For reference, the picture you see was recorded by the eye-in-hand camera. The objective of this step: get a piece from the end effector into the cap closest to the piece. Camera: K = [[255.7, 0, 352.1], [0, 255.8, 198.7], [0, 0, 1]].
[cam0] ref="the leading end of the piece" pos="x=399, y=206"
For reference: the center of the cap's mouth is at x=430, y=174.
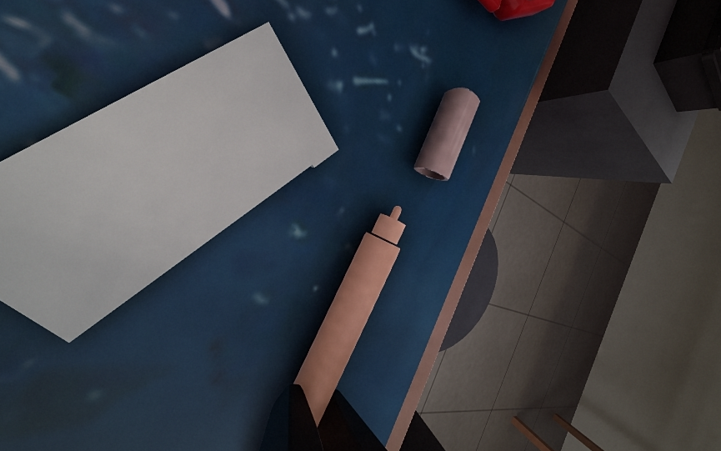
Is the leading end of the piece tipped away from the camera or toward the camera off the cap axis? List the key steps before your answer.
If it were straight, the piece would be seen about 86° from end-on
It's seen about 82° from end-on
Its back end leans 86 - 82 = 4° toward the camera, so its leading end points away from the camera
Final answer: away

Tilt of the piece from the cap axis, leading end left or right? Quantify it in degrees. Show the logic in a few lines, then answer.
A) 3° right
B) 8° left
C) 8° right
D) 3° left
Leading end at x=399, y=206
50 mm back along its center line: x=330, y=351
If it were straight, that would be at x=339, y=350
The difference has a component of 7.6 px left
At about 3.25 px/mm, that's 7.6 / 3.25 = 2.3 mm
Its back end leans asin(2.3 / 50) = 3° that way, so its leading end points right
Final answer: A

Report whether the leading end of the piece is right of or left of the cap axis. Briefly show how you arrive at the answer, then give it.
Leading end at x=399, y=206, cap at x=430, y=174
Gap along the axis ≈ 14.5 mm
Pushed straight in, it lands at x=415, y=165
Its miss has a component of 17.0 px left
Scale that way ≈ 3.07 px/mm
Offset = 17.0 / 3.07 = 5.5 mm
Final answer: left
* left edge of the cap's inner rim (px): x=416, y=169
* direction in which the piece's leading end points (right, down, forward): [0.44, -0.89, 0.09]
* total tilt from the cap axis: 5°
